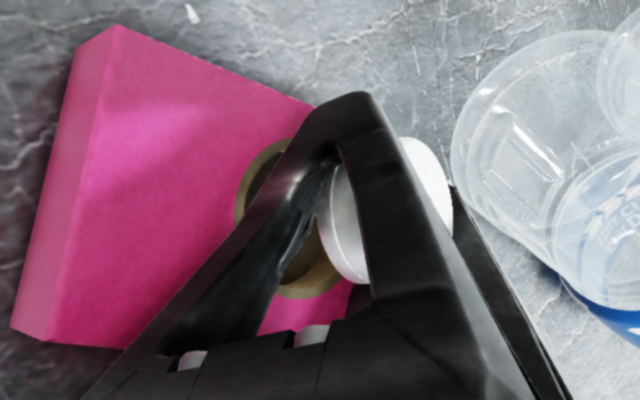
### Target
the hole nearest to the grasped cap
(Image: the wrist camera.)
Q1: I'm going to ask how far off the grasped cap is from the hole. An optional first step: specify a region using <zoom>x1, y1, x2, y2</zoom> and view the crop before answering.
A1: <zoom>190, 70, 480, 360</zoom>
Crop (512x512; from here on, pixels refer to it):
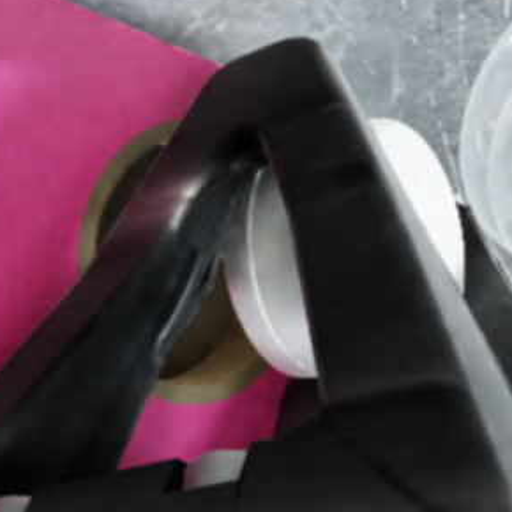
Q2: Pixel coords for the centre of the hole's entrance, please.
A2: (200,261)
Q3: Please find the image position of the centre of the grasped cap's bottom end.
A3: (294,256)
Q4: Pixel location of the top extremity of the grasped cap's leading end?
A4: (282,137)
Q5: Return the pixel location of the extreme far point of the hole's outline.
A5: (292,258)
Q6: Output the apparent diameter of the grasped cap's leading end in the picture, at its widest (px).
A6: 242
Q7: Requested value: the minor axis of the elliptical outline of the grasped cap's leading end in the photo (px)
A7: 134
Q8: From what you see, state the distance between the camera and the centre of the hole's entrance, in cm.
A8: 14.8 cm
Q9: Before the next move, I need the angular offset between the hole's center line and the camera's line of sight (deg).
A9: 38
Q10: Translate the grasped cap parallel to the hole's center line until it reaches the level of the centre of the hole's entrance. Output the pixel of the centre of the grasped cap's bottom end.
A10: (240,257)
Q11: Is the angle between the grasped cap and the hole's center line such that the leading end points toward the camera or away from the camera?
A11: Toward
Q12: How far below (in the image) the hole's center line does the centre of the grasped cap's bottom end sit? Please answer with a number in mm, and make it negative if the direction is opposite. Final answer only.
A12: 0
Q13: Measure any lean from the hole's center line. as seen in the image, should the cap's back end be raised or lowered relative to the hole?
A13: it should be lowered.
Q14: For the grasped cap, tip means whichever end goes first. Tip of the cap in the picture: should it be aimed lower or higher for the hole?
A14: higher
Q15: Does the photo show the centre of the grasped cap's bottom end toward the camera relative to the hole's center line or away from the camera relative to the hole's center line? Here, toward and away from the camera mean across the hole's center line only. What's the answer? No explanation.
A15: Away
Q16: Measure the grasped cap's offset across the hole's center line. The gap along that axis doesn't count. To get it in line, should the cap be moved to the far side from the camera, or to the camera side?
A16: To the camera side, 7 mm.
